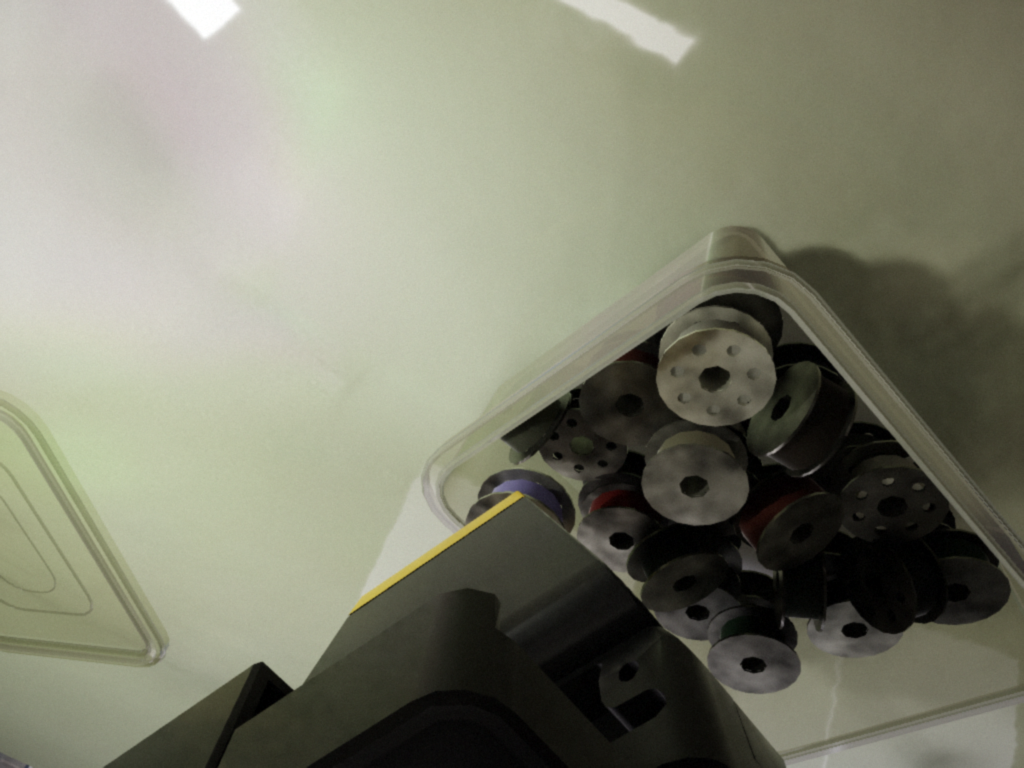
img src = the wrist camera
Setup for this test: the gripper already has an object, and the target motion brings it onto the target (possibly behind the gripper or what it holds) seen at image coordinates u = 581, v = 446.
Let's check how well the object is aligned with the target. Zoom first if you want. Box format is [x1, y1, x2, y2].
[410, 320, 670, 580]
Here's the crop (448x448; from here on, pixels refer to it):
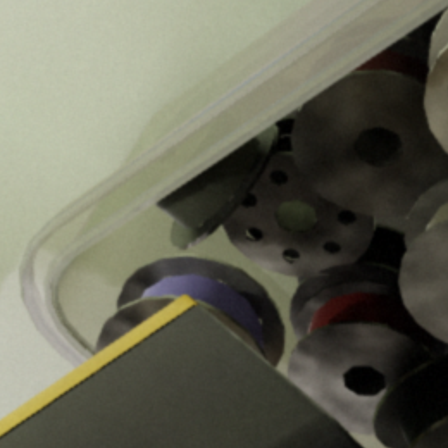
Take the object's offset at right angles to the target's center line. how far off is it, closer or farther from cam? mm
farther, 1.4 mm
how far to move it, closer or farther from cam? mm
closer, 1.4 mm
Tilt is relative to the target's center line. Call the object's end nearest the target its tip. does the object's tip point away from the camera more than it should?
yes
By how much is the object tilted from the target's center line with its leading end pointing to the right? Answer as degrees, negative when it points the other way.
4
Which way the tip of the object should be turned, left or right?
It should be turned to the left.
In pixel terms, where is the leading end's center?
(200, 325)
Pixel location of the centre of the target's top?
(295, 217)
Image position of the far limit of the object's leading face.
(185, 387)
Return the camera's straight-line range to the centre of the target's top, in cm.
17.7 cm
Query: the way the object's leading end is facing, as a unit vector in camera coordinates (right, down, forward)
[0.26, -0.48, 0.84]
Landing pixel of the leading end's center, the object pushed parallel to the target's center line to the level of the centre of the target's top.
(233, 209)
